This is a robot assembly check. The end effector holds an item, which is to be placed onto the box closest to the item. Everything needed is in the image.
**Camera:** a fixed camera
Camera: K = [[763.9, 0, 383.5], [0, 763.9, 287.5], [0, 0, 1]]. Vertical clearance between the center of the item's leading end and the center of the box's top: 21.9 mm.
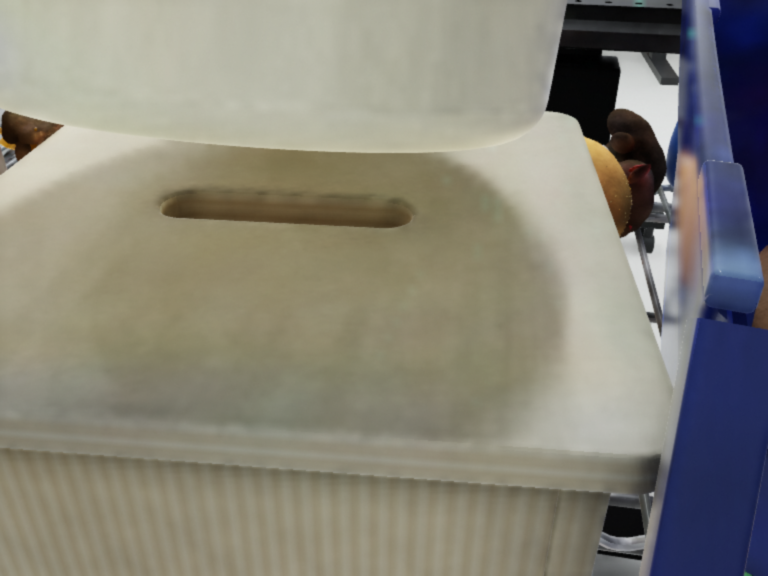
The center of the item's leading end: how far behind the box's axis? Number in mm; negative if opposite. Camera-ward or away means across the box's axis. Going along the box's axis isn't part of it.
1.4
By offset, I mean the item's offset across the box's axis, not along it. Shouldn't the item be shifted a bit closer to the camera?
Yes
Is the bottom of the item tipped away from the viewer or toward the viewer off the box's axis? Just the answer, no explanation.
toward
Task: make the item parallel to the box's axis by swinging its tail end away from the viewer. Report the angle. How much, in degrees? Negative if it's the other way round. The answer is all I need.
-12.9
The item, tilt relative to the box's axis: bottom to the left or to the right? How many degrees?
left, 6.5°
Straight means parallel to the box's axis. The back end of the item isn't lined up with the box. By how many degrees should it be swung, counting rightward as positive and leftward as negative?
-6.5°
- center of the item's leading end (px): (265,113)
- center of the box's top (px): (286,206)
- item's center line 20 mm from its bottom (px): (269,17)
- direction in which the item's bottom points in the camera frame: [-0.09, 0.95, 0.31]
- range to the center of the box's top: 18.1 cm
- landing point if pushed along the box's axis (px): (273,204)
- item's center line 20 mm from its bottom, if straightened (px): (258,19)
